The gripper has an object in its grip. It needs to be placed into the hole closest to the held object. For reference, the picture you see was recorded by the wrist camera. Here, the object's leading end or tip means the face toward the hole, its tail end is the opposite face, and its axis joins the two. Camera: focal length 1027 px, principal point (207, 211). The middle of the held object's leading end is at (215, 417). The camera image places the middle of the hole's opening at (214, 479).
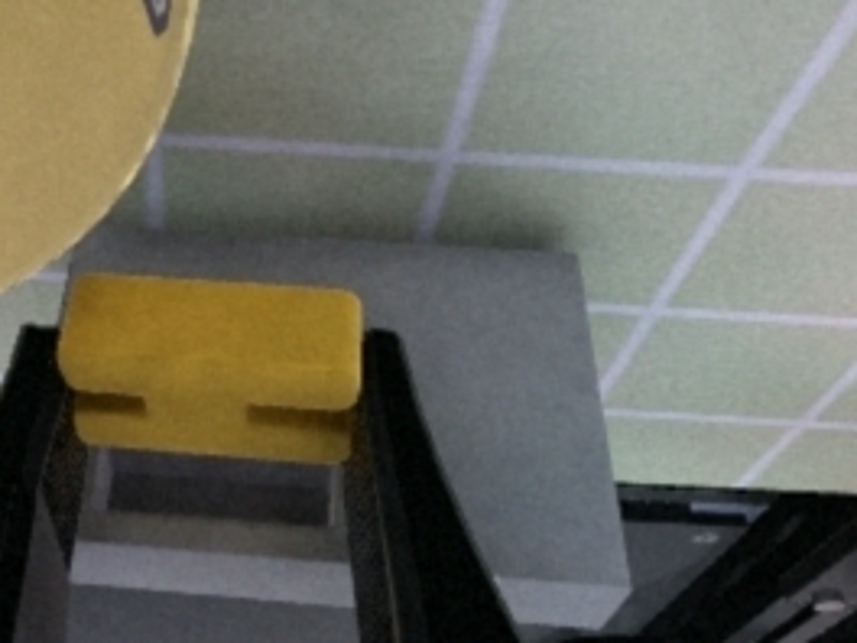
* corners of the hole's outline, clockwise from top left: (103, 432), (335, 450), (334, 528), (89, 508)
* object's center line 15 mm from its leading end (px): (211, 354)
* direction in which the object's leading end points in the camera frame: [0.03, 0.64, 0.76]
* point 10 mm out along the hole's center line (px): (212, 448)
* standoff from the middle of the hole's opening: 22.3 mm
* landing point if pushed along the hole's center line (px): (218, 490)
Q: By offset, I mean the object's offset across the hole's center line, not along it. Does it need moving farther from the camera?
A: Yes.
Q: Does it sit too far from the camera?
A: No.
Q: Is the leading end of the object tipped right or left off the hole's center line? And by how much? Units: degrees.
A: 0°
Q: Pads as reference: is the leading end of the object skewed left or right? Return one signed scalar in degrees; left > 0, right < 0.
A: -1
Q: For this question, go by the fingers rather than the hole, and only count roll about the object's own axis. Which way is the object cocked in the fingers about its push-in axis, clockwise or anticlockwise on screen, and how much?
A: clockwise, 4°
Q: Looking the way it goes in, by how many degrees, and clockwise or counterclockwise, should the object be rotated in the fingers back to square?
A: It should be rotated 4° counterclockwise back to square.
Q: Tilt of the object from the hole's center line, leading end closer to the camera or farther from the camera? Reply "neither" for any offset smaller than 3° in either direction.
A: neither
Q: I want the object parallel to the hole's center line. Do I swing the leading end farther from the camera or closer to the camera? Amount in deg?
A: 1° farther
